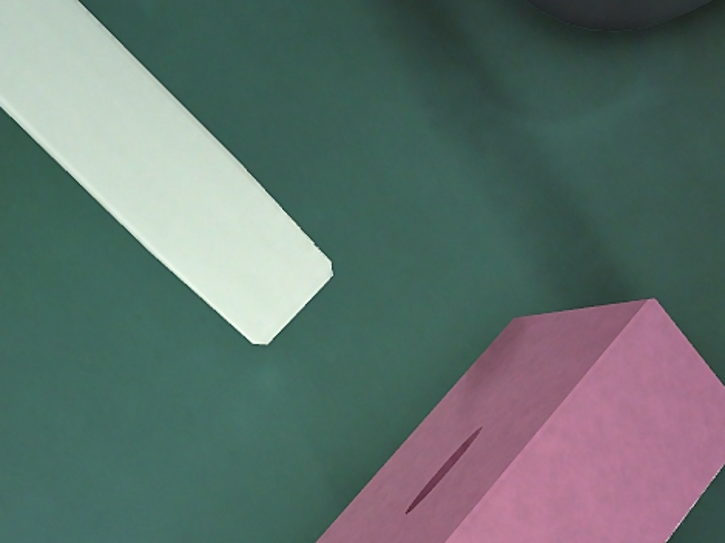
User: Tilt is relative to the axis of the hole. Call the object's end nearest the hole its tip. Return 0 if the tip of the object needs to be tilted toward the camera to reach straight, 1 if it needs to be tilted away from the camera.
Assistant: 1

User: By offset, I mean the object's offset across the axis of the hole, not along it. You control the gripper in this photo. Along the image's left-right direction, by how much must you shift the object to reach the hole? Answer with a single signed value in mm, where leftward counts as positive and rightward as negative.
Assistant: +1 mm

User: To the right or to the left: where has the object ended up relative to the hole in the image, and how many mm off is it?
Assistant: To the right, 1 mm

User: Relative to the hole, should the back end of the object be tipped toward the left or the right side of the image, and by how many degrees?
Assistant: Toward the right side, 2 degrees

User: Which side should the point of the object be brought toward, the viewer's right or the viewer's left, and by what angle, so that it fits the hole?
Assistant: The viewer's left, 2°

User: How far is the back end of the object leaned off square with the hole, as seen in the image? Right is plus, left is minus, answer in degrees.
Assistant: -2°

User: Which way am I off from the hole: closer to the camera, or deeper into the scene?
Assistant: Closer to the camera.

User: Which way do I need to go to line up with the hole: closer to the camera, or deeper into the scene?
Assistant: Deeper into the scene.
